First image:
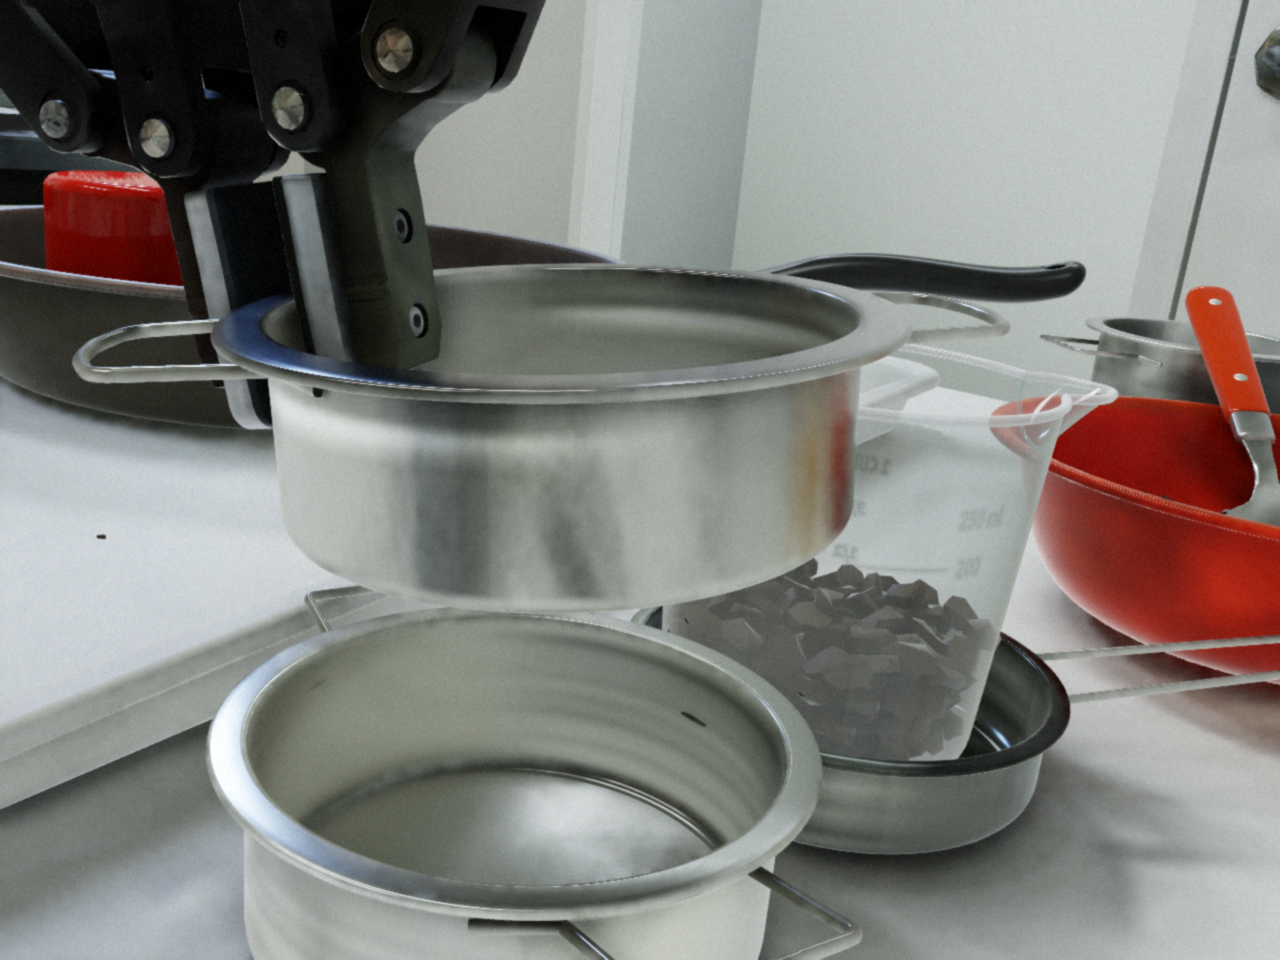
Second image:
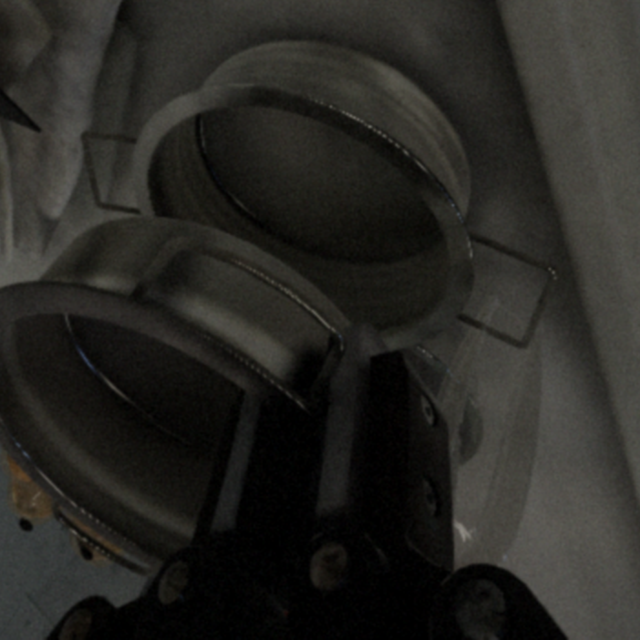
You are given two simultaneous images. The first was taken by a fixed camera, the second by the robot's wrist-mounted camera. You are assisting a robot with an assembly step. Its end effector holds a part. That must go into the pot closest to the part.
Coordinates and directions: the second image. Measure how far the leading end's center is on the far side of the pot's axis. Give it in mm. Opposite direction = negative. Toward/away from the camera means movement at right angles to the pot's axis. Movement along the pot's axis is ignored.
4.0

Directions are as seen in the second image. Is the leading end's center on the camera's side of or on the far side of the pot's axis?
far side

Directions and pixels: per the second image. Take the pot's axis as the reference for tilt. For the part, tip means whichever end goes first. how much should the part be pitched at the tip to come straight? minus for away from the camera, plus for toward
+5.8°

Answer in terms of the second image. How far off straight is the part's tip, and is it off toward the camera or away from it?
5.8°, away from the camera

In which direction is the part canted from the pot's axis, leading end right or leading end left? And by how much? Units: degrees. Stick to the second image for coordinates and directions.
0.1° left
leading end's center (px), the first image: x=571, y=504
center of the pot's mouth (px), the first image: x=523, y=721
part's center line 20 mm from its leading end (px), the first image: x=568, y=377
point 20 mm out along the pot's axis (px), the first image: x=532, y=608
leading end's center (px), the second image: x=209, y=351
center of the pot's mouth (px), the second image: x=285, y=236
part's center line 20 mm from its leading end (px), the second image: x=171, y=422
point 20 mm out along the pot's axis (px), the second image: x=257, y=291
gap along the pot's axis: 38.9 mm
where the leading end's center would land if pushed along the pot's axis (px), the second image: x=268, y=237
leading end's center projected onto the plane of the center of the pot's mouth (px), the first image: x=552, y=731
